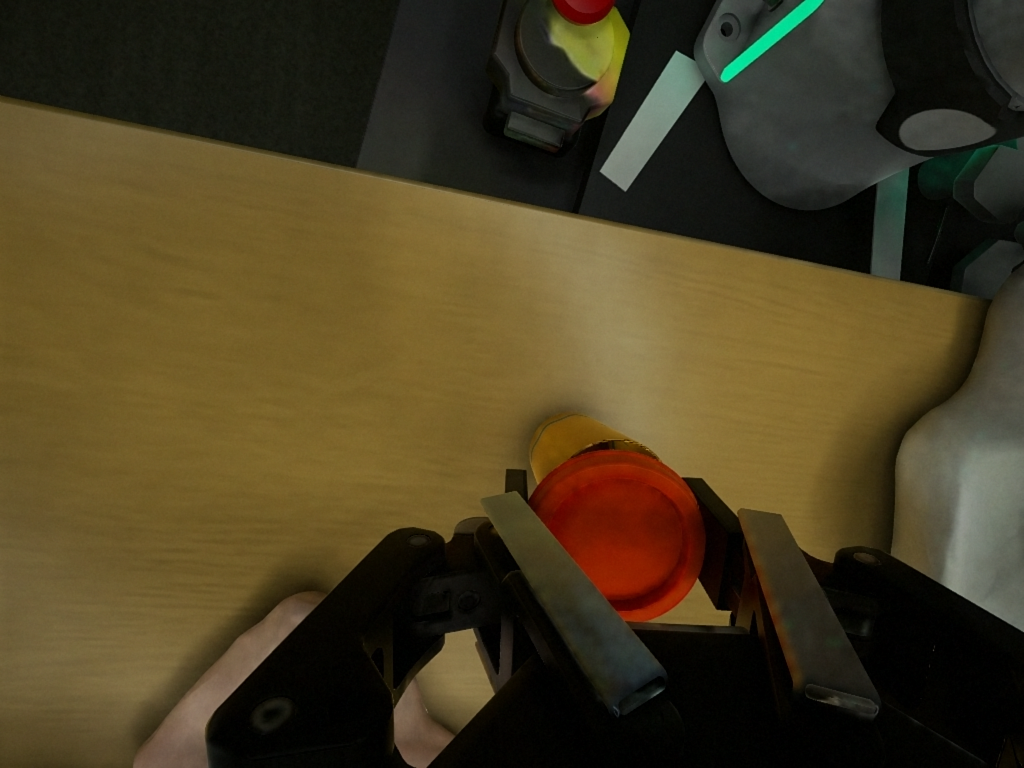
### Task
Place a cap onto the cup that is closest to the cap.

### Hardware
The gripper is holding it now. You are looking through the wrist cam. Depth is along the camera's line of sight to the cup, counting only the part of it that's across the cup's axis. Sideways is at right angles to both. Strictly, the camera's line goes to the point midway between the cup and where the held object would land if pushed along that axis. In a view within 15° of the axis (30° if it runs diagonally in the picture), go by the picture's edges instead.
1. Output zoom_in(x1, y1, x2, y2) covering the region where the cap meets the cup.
zoom_in(380, 290, 780, 690)
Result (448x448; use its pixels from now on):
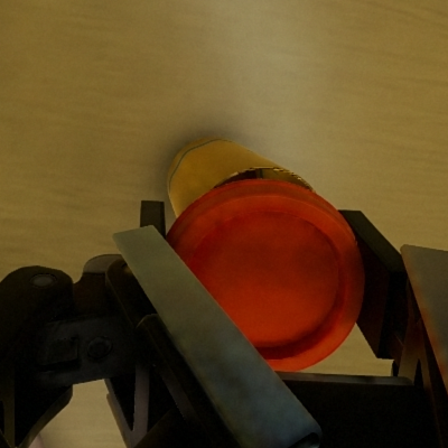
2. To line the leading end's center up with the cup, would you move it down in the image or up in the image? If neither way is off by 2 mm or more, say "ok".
Up
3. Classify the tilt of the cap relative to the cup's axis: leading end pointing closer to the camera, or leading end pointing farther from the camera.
Farther
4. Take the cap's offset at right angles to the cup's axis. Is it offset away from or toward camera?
Toward
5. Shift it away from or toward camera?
Away
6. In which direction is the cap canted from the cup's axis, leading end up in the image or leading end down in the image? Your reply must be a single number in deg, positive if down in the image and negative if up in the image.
-10.2
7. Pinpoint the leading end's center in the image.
(258, 273)
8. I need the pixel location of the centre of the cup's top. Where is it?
(261, 236)
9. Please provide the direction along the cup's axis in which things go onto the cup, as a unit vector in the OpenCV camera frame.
[-0.22, -0.13, 0.97]
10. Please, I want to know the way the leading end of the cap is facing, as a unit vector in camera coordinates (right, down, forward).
[-0.03, -0.19, 0.98]
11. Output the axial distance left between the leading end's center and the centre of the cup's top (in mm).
24.8 mm
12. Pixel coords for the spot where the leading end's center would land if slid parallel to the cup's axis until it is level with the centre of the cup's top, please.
(225, 239)
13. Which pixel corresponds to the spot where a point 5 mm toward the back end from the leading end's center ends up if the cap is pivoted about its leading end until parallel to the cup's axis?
(266, 282)
